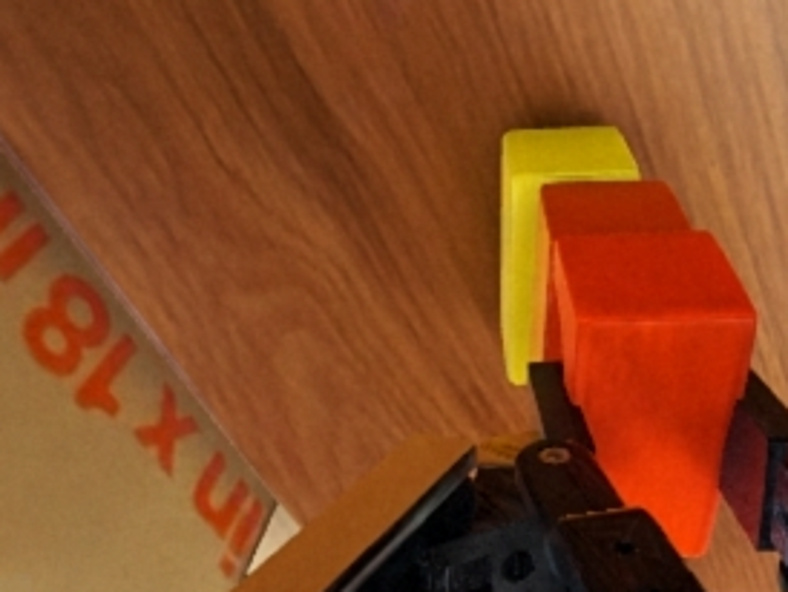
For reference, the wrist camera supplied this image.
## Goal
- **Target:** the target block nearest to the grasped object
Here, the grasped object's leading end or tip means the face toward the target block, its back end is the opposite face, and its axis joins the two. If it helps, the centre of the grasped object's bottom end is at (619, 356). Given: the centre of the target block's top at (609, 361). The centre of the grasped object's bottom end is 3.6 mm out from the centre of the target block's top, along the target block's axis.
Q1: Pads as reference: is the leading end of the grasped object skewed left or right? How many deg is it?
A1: 0°

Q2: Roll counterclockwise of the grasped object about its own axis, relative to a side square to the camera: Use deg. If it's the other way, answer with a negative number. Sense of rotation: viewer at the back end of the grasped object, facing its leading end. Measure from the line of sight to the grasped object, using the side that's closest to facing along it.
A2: -17

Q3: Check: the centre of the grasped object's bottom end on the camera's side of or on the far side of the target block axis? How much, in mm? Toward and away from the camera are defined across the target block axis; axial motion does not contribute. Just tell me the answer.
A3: 3.4 mm to the camera's side

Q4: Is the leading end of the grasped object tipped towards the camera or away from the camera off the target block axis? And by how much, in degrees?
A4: 1° towards

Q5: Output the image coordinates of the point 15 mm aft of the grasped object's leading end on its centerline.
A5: (633, 403)

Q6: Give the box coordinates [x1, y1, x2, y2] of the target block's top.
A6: [535, 234, 699, 465]

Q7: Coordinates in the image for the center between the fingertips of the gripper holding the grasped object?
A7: (627, 401)

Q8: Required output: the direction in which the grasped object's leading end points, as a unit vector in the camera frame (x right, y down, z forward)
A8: [0.00, -0.59, 0.81]

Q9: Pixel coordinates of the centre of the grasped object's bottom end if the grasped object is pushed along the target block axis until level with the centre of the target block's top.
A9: (616, 346)

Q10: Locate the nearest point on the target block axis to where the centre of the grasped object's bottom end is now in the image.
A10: (612, 371)
